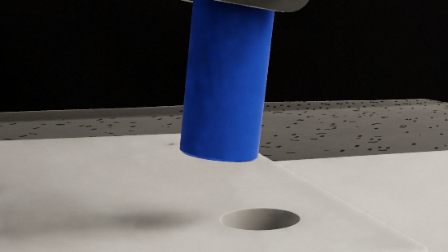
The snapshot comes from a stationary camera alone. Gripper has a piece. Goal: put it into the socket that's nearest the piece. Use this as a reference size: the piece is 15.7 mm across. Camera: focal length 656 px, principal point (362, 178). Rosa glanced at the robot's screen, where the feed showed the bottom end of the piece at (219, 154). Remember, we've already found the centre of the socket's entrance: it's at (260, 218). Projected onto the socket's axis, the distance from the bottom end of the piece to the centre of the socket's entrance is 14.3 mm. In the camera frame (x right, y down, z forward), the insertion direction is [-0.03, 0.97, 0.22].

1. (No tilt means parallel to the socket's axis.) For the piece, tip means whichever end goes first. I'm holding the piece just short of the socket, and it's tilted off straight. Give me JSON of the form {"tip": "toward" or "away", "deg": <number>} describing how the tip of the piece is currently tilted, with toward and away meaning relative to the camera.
{"tip": "toward", "deg": 2}

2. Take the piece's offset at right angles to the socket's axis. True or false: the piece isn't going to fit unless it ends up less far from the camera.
False

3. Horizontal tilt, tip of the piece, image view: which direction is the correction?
Right

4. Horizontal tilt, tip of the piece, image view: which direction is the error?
Left
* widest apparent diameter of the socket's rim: 79 px
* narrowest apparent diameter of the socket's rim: 22 px
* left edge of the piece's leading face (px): (179, 150)
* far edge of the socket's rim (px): (259, 207)
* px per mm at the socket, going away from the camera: 1.3
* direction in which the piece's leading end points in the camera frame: [-0.14, 0.98, 0.17]
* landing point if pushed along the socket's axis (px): (220, 222)
